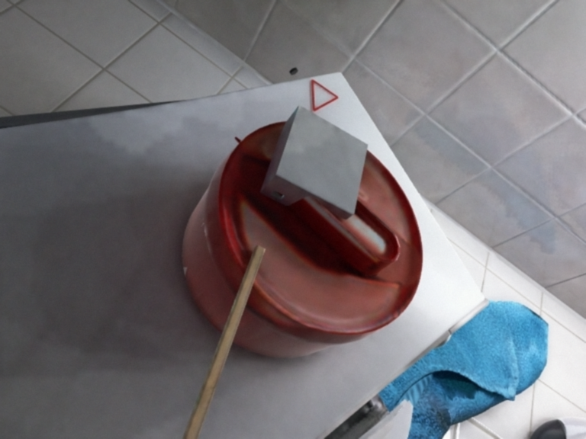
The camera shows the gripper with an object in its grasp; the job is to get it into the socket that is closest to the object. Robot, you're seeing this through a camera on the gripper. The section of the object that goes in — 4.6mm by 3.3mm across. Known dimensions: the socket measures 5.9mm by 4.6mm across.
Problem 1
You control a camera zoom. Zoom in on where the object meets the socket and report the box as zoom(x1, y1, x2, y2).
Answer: zoom(190, 160, 350, 320)
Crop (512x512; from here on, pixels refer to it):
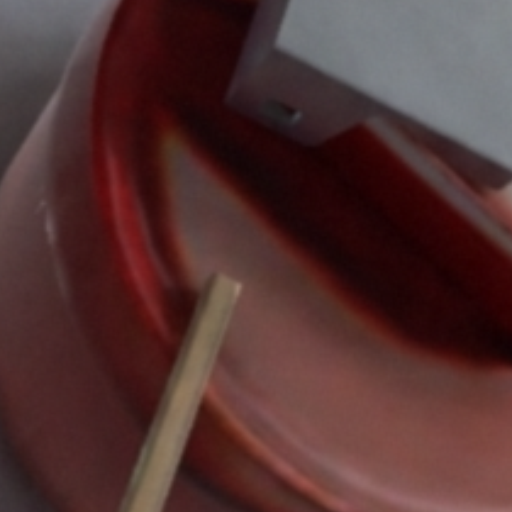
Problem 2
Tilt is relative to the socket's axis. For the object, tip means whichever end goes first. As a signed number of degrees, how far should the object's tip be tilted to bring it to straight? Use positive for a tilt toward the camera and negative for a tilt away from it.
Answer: +5°
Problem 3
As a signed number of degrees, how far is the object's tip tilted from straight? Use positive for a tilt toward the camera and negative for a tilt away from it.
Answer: -5°
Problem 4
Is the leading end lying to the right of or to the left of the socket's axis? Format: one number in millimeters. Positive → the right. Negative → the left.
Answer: -0.1
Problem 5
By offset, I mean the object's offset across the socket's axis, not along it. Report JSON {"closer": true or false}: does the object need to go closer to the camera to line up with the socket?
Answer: {"closer": true}
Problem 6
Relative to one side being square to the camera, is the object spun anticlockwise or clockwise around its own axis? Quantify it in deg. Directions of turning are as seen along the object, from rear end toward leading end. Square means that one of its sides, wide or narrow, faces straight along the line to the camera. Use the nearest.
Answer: Hard to tell from this view: probably between 21 degrees clockwise and 12 degrees anticlockwise. I'd look again from closer, or from another side.
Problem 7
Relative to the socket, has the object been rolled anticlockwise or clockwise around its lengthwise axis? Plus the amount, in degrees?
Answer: Can't tell exactly from this view: probably between 21 degrees clockwise and 12 degrees anticlockwise. I'd look again from closer, or from another side.
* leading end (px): [224, 282]
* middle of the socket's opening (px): [279, 112]
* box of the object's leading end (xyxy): [205, 270, 242, 294]
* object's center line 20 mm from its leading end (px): [182, 398]
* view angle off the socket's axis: 54 degrees
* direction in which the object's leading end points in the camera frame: [0.24, -0.74, 0.63]
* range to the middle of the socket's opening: 23.0 cm
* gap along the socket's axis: 30.1 mm
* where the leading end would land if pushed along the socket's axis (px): [276, 118]
